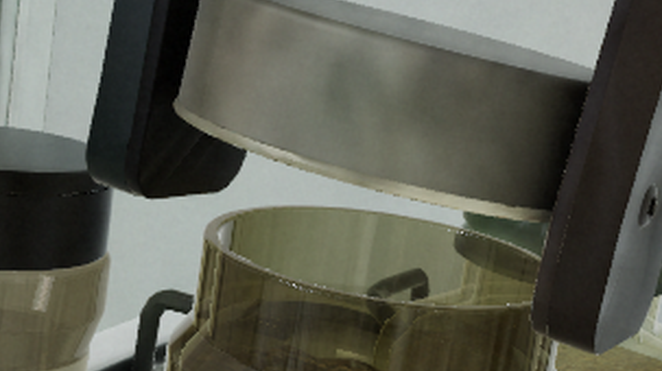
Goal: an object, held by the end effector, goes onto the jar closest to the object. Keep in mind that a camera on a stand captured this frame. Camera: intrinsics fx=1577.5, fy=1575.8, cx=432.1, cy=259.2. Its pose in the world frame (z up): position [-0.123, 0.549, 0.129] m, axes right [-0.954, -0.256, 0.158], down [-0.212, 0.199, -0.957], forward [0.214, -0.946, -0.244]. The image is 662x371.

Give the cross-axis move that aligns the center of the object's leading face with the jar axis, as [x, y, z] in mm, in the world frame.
[0.0, -4.2, 0.0]
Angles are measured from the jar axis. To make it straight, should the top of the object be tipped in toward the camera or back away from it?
It should be tipped 2.9 degrees in toward the camera.
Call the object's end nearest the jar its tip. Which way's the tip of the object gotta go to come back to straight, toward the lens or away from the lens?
Away
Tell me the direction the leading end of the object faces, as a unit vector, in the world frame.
[0.08, 0.07, -0.99]
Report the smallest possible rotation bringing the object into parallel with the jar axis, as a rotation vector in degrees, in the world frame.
[-4, 4, 0]
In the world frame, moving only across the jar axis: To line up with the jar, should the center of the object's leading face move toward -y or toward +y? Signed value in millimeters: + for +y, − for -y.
-4.2
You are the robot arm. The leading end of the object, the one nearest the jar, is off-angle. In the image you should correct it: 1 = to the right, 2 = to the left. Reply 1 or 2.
1
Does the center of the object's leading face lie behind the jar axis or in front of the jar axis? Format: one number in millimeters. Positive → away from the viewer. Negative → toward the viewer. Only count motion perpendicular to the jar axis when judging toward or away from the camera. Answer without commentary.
-4.1
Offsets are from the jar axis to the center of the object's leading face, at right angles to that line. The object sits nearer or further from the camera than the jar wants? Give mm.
Nearer, 4.1 mm.
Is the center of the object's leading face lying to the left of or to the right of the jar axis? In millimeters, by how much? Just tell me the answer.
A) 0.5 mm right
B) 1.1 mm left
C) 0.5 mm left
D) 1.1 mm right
B
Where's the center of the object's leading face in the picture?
[391, 160]
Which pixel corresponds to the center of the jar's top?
[387, 252]
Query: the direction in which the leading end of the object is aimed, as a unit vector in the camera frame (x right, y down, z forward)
[-0.25, 0.95, 0.19]
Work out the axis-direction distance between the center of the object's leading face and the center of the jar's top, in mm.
10.7 mm
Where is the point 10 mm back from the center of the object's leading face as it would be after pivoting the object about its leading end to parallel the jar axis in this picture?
[406, 63]
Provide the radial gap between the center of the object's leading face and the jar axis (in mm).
4.2 mm
